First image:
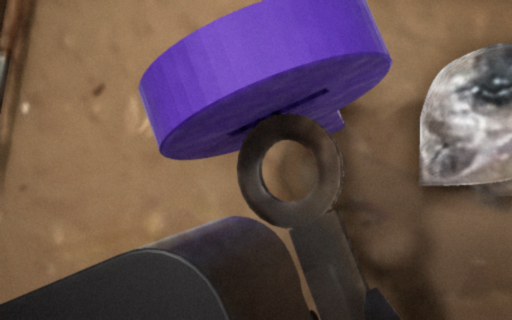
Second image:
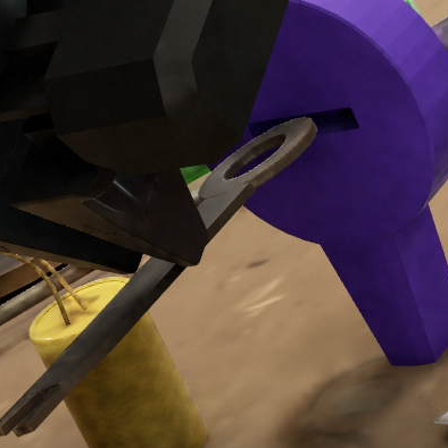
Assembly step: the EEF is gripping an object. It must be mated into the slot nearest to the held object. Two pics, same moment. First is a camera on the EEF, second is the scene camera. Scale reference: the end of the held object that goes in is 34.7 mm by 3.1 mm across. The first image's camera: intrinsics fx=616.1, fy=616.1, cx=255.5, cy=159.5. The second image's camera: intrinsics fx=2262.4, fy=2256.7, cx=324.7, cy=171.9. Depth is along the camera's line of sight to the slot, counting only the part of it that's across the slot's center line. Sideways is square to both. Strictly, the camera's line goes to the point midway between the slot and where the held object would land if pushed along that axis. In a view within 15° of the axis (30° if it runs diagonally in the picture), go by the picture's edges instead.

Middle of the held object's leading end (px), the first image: (267, 118)
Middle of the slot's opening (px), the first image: (277, 113)
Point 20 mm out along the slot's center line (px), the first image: (298, 166)
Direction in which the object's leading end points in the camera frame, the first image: [-0.35, -0.93, 0.14]
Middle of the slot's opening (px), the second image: (302, 126)
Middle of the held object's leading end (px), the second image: (290, 125)
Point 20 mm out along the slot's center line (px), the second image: (268, 161)
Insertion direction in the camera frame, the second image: [0.47, -0.52, 0.71]
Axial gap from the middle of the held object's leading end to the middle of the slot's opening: 0.6 mm
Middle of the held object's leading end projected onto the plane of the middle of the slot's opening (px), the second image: (291, 124)
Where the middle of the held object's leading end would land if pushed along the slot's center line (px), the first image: (267, 116)
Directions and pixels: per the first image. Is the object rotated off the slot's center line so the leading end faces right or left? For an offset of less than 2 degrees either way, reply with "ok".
ok
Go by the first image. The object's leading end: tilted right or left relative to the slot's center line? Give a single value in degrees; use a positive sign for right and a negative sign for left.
0
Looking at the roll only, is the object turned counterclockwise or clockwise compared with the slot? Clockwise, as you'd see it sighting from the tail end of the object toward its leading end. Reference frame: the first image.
Counterclockwise
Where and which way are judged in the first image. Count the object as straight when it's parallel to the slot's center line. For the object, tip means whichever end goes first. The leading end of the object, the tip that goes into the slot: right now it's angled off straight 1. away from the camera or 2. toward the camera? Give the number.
2
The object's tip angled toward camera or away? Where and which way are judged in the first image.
toward
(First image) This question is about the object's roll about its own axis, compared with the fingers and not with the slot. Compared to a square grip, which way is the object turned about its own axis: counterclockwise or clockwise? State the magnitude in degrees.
10 degrees counterclockwise
